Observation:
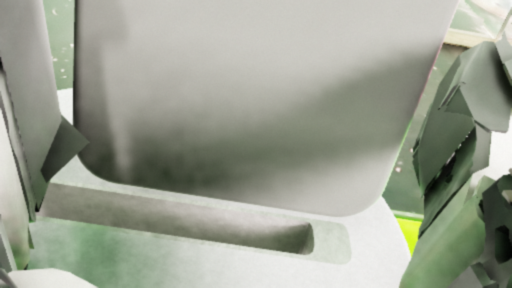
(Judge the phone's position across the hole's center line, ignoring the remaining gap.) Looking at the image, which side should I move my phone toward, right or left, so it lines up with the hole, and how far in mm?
Left, 15.6 mm
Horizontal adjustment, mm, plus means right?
-15.6 mm
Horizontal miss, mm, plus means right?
15.6 mm
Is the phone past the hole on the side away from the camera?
Yes
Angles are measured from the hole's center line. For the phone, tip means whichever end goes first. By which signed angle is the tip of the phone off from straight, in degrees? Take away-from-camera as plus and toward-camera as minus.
-6°
